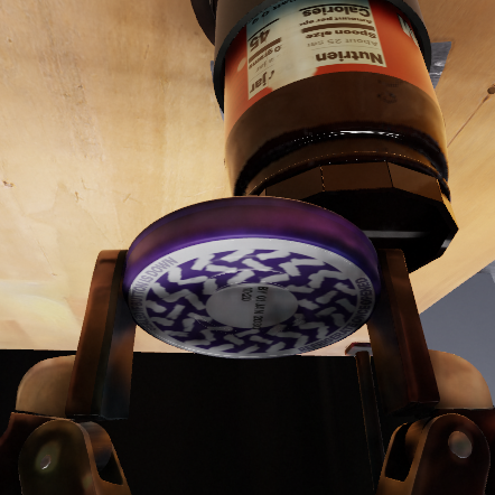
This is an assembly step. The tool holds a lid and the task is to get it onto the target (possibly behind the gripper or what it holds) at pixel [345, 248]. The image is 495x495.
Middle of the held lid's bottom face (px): x=251, y=277
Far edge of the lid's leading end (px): x=265, y=331
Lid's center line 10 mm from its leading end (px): x=252, y=311
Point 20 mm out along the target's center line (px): x=355, y=317
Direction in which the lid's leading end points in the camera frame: [-0.01, -0.75, 0.66]
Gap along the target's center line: 9 mm
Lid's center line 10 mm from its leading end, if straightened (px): x=252, y=313
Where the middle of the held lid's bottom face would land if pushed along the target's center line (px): x=251, y=249
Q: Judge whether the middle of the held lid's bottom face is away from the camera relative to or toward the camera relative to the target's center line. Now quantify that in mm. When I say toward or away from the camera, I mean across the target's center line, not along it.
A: 4 mm toward
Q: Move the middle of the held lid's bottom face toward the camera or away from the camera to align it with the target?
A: Away
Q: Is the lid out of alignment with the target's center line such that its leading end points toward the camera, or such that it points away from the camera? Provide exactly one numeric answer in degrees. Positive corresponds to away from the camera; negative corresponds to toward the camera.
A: 8
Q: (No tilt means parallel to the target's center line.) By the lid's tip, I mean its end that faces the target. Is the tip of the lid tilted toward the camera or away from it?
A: away
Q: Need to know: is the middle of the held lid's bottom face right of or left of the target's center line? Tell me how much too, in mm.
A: 26 mm left
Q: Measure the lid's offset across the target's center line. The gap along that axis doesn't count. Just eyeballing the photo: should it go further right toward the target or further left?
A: It should go further right.
